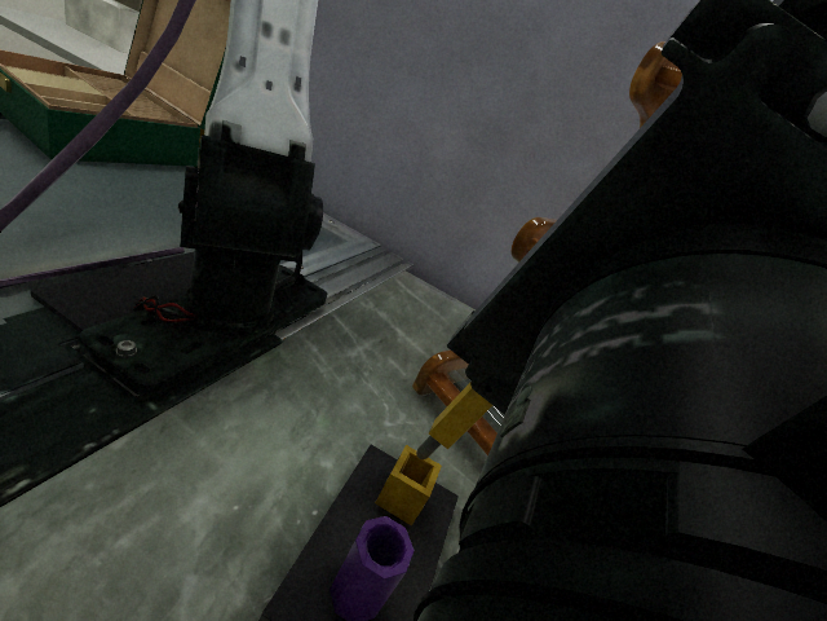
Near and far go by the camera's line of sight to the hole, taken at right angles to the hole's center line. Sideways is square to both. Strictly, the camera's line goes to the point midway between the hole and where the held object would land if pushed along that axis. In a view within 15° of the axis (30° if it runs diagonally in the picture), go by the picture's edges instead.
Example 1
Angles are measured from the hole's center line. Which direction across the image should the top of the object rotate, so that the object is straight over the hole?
Left
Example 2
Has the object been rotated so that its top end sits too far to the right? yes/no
yes
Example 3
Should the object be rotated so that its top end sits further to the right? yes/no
no
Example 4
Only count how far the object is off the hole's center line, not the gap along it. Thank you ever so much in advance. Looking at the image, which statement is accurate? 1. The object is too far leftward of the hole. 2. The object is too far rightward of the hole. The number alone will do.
1
